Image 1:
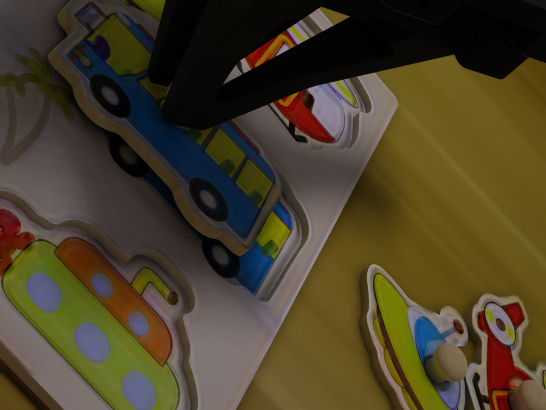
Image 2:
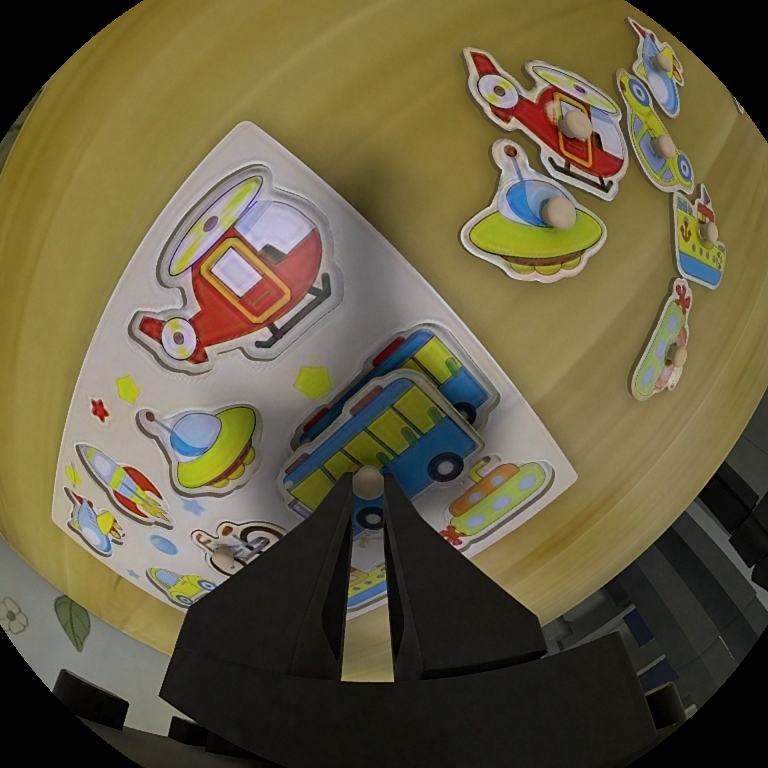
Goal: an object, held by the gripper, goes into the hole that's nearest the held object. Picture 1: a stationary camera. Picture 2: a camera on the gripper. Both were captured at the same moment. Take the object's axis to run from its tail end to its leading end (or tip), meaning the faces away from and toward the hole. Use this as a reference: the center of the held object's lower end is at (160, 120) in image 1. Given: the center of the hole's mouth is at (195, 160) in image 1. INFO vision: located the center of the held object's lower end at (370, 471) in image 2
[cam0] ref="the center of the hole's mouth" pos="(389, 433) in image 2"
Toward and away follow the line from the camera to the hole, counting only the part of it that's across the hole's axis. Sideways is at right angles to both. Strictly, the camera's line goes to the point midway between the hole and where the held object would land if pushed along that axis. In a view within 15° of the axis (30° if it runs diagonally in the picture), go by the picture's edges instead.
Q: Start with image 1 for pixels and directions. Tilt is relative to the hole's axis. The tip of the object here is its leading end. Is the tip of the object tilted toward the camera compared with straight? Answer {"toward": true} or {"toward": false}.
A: {"toward": true}

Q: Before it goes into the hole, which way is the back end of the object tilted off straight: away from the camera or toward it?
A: The back end is tilted 6.5° away from the camera.

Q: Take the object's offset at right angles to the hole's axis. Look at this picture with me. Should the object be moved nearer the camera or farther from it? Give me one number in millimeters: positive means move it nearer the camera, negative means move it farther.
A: -7 mm

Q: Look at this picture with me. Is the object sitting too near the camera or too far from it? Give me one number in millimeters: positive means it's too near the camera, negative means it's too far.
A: +7 mm

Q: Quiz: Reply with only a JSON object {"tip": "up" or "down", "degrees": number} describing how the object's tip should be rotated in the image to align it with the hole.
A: {"tip": "up", "degrees": 1.9}

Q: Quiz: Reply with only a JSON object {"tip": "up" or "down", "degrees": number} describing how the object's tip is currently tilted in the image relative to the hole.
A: {"tip": "down", "degrees": 1.9}
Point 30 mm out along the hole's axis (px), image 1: (268, 103)
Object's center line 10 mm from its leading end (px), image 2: (369, 487)
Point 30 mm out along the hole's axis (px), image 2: (401, 488)
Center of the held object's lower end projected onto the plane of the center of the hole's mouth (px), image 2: (369, 464)
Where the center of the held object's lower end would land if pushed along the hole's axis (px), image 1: (151, 128)
